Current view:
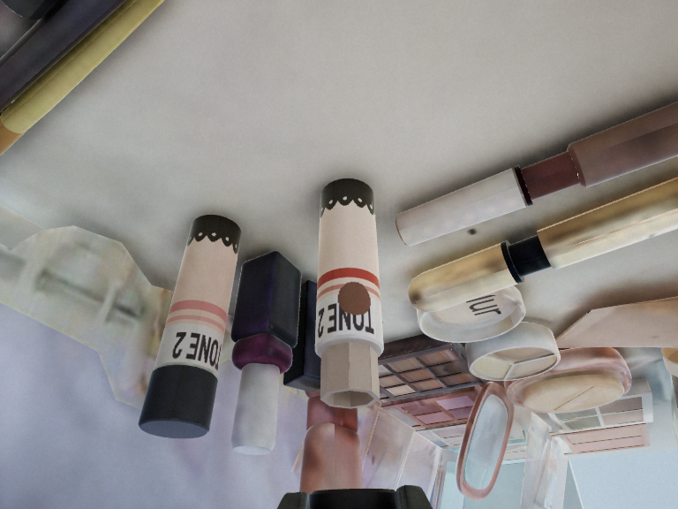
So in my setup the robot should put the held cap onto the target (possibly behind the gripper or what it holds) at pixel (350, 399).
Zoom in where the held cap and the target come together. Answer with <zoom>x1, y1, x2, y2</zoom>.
<zoom>270, 299, 480, 509</zoom>
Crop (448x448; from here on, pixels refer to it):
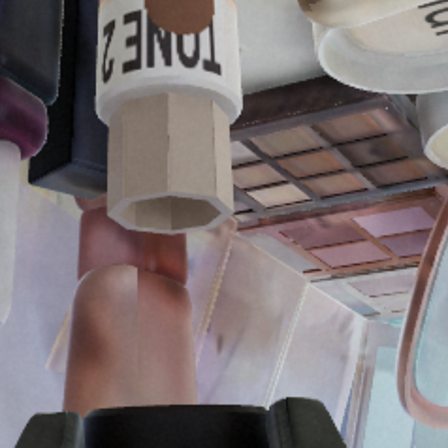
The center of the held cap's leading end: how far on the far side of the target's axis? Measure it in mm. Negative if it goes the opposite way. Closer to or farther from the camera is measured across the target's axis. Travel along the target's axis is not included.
-3
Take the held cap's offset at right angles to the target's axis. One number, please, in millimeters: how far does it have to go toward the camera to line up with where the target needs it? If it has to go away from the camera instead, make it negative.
-3 mm
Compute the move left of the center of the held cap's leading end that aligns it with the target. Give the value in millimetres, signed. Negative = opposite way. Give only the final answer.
0
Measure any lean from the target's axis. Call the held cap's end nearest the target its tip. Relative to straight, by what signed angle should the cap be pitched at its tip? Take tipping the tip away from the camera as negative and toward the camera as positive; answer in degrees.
-6°
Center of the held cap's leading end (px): [176, 409]
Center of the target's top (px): [170, 214]
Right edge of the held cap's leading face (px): [271, 407]
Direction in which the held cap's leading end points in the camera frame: [-0.02, -0.86, 0.51]
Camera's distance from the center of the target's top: 12.0 cm
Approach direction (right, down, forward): [0.00, -0.80, 0.60]
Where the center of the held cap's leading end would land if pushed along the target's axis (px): [173, 205]
